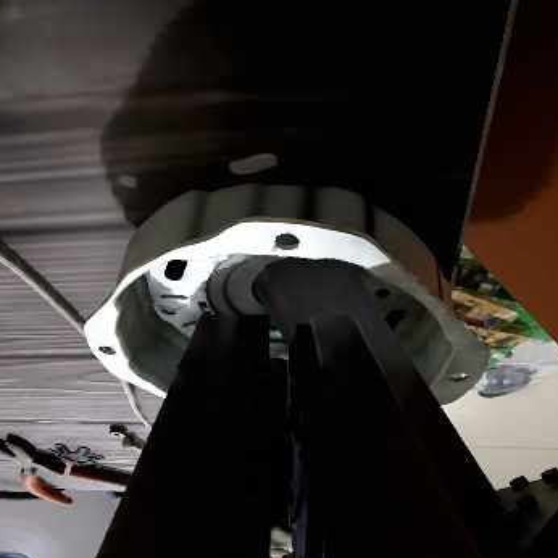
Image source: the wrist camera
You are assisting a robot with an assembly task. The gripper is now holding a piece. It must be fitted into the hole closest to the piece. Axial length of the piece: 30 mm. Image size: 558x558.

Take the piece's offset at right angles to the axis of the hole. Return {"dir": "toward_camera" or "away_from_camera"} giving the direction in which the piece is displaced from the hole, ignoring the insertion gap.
{"dir": "toward_camera"}
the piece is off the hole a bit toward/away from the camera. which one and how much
toward, 2 mm
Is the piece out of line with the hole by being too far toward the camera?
Yes
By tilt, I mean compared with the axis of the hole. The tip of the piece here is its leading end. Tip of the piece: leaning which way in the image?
Left
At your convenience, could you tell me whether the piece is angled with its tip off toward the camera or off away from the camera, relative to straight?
Away
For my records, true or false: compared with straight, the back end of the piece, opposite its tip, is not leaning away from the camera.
True
